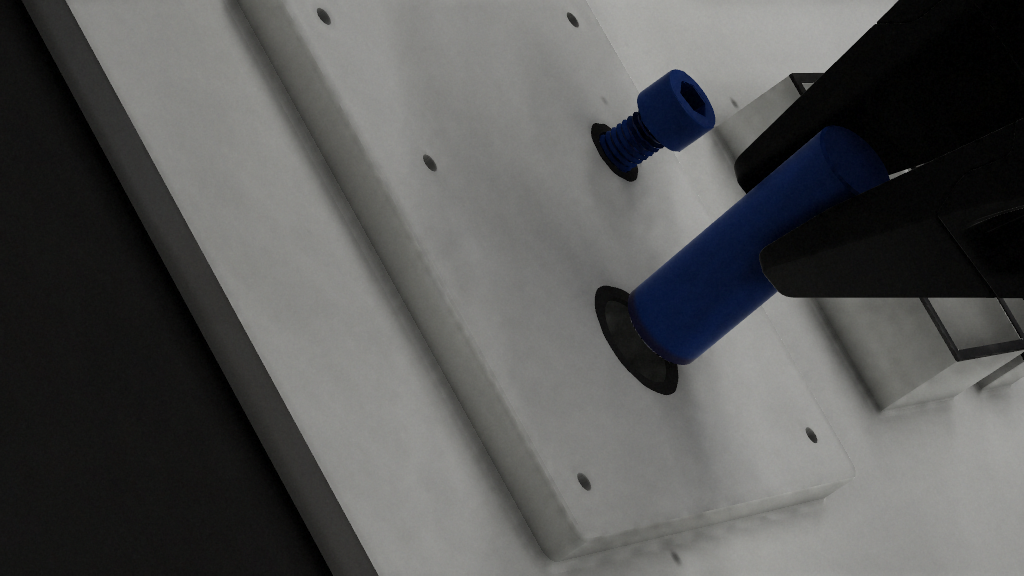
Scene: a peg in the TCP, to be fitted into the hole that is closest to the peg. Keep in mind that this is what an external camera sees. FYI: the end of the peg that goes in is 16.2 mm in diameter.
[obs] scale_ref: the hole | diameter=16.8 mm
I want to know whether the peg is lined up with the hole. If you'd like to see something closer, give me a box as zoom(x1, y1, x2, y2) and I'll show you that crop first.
zoom(544, 0, 1024, 480)
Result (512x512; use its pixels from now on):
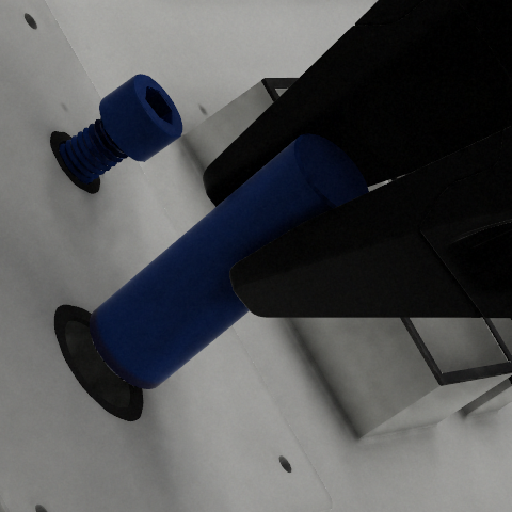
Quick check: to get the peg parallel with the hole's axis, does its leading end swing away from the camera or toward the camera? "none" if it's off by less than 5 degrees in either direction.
toward
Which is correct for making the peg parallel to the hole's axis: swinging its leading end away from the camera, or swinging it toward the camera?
toward
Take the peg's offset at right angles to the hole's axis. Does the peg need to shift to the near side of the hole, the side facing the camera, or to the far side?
near
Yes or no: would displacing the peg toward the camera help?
Yes
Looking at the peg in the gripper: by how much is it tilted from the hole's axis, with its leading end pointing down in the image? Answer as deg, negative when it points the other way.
5
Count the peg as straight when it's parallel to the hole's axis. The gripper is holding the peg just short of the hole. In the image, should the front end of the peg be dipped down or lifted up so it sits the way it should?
up
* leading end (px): (124, 349)
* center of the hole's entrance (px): (99, 362)
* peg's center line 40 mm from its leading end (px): (290, 209)
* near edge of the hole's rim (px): (81, 375)
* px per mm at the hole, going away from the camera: 2.5
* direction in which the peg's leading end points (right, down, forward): [-0.63, 0.56, 0.53]
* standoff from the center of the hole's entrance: 4.0 mm
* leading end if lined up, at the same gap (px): (118, 350)
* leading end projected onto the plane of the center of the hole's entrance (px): (106, 362)
